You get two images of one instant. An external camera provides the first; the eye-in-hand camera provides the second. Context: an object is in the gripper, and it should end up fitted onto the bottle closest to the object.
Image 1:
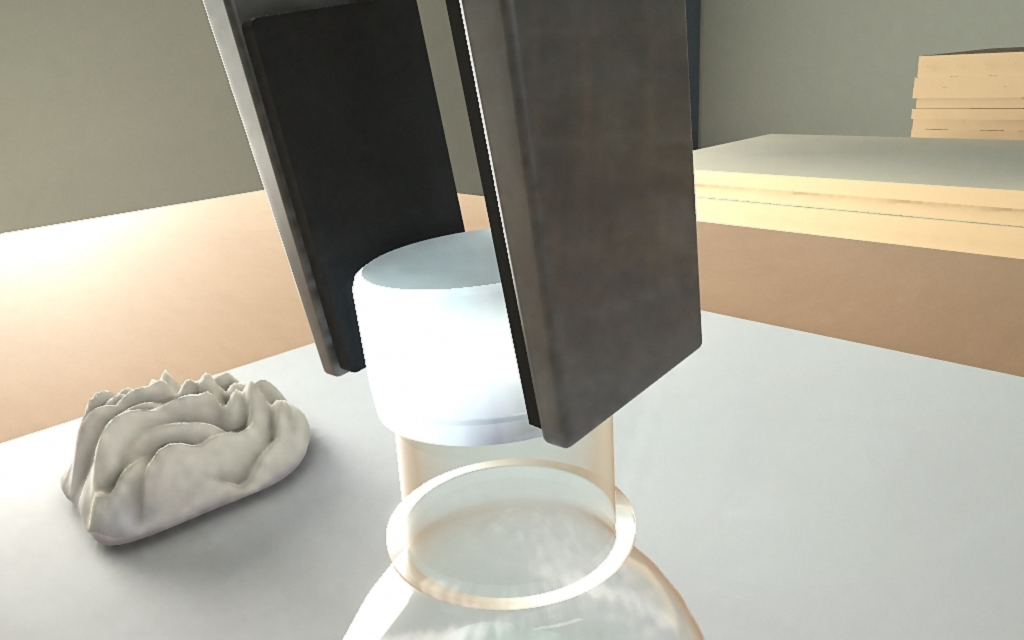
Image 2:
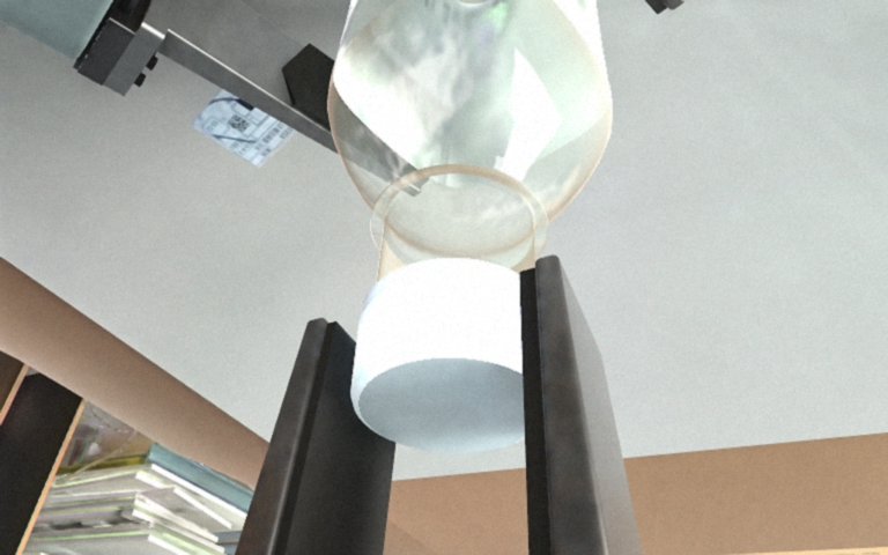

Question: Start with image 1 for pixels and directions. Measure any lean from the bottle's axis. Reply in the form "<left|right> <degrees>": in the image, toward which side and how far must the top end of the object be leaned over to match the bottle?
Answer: right 4

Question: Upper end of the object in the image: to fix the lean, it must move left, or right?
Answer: right

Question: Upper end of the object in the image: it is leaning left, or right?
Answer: left
